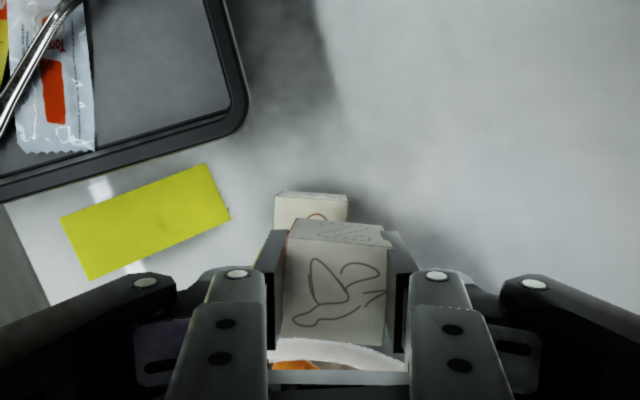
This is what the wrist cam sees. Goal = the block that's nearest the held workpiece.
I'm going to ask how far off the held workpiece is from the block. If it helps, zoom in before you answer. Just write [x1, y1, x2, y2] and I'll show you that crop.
[210, 170, 440, 400]
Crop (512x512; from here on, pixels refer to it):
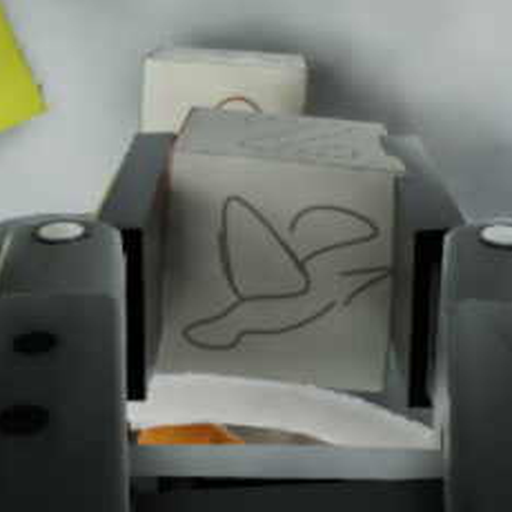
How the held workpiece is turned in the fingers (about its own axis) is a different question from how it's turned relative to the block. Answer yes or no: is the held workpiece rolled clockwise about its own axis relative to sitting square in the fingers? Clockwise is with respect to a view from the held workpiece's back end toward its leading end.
yes
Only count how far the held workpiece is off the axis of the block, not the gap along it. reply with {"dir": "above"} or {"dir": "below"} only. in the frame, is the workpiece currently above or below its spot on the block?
{"dir": "below"}
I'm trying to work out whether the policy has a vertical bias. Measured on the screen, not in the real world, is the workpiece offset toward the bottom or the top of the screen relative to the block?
Bottom
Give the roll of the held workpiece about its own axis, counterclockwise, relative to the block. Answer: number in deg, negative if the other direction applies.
-1
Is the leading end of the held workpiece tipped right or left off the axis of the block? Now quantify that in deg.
0°
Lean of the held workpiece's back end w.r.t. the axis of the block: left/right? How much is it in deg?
0°
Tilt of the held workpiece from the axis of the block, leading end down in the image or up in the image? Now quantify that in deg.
up, 3°
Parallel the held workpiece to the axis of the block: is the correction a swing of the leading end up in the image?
no
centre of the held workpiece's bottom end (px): (280, 205)
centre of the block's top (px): (220, 143)
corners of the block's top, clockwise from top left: (141, 56), (311, 68), (299, 230), (132, 217)
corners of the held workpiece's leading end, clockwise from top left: (192, 104), (387, 123), (366, 304), (177, 285)
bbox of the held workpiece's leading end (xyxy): [177, 104, 387, 304]
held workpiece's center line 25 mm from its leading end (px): (279, 260)
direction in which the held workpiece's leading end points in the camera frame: [0.04, -0.14, 0.99]
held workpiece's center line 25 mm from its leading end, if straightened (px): (280, 251)
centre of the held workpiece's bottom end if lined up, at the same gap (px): (211, 169)
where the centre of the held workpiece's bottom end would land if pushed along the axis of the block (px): (280, 175)
